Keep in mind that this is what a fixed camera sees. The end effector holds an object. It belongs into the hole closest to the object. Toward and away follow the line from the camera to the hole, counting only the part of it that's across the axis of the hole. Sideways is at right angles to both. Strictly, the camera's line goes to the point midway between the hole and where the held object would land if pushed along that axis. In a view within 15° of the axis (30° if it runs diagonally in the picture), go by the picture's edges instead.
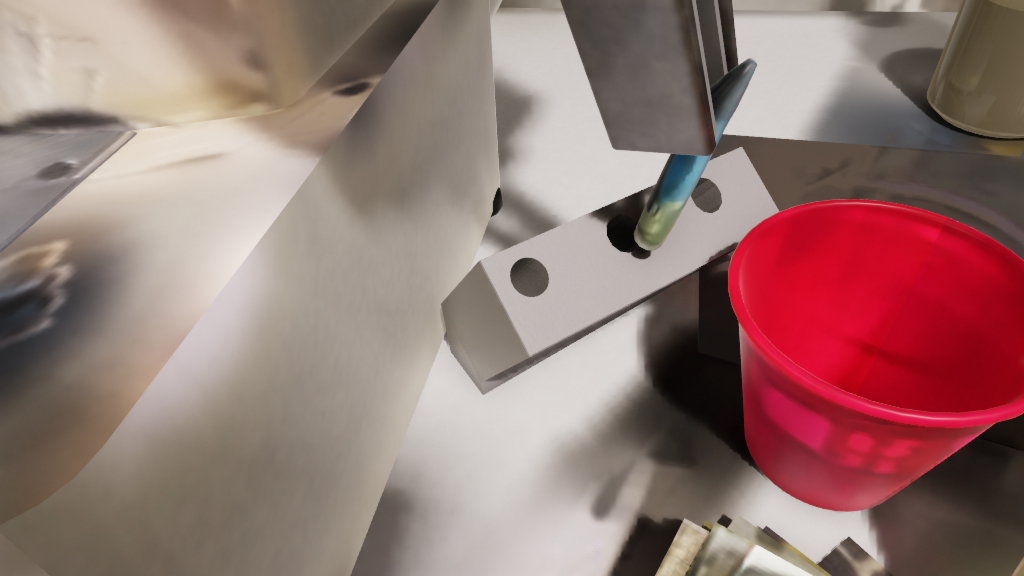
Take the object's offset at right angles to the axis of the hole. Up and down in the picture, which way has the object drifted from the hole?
Down
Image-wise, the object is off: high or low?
Low
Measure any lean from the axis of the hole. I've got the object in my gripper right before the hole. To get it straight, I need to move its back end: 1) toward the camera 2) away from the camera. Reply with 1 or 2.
2
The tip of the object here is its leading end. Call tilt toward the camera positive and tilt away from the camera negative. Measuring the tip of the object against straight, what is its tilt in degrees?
-2°
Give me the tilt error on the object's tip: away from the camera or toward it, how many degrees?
Away from the camera, 2°
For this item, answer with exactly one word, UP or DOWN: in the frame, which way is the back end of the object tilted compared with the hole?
UP
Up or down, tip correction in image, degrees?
Up 17°
